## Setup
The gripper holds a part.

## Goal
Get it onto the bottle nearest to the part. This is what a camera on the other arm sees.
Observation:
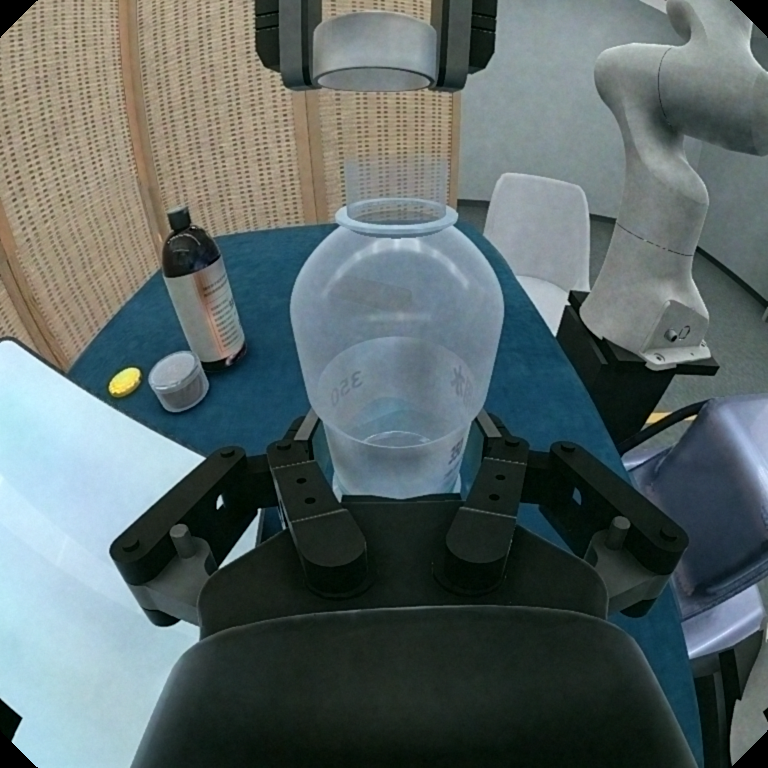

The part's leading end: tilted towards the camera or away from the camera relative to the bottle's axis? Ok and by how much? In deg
towards, 8 degrees
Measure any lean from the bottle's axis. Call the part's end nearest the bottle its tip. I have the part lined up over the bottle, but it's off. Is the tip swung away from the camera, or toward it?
Toward the camera.
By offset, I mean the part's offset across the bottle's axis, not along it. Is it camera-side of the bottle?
No.
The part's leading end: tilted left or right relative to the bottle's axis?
left
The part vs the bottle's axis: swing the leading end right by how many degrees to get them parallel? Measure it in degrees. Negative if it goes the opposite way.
3
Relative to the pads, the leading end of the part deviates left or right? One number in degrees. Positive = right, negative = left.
0
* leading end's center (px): (373, 81)
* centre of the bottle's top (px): (396, 210)
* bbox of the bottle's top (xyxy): [335, 197, 457, 229]
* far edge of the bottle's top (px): (394, 197)
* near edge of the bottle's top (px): (398, 229)
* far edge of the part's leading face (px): (375, 92)
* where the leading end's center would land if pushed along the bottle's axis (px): (377, 204)
